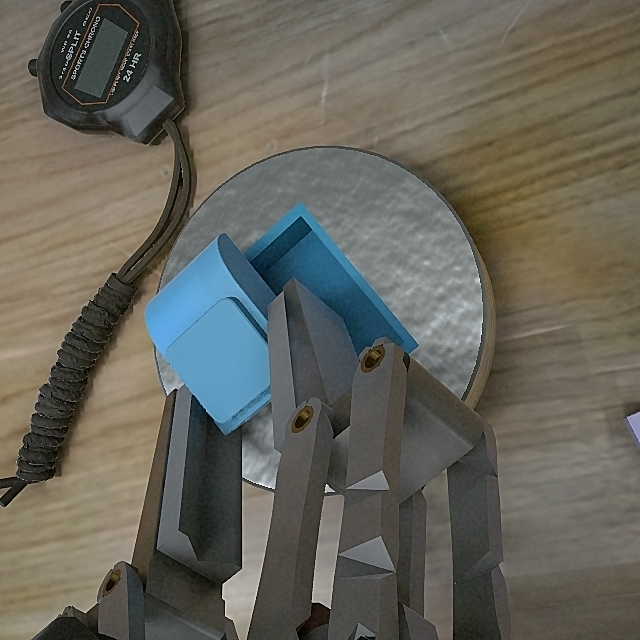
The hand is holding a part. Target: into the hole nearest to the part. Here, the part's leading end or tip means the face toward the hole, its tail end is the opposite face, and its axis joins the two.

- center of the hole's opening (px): (306, 315)
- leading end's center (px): (238, 326)
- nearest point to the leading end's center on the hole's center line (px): (291, 309)
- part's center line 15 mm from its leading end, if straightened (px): (215, 320)
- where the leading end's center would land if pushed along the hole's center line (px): (255, 331)
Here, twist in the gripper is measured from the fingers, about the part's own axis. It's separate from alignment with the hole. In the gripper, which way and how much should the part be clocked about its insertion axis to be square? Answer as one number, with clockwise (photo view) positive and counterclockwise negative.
-2°
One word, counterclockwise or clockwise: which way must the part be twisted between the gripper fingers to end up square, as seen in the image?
counterclockwise
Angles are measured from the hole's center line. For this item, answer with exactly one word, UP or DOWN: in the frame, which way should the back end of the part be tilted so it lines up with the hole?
UP
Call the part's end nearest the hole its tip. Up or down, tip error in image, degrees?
Up 14°
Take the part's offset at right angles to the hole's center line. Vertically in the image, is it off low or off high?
Low
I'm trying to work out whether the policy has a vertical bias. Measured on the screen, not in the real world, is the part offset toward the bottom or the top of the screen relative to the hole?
Bottom
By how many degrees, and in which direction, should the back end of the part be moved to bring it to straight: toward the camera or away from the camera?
8°, away from the camera
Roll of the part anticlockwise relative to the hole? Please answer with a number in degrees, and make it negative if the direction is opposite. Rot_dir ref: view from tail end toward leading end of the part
-2
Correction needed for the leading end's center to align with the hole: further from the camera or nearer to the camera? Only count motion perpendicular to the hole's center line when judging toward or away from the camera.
nearer
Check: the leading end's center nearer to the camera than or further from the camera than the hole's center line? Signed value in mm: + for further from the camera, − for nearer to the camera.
15
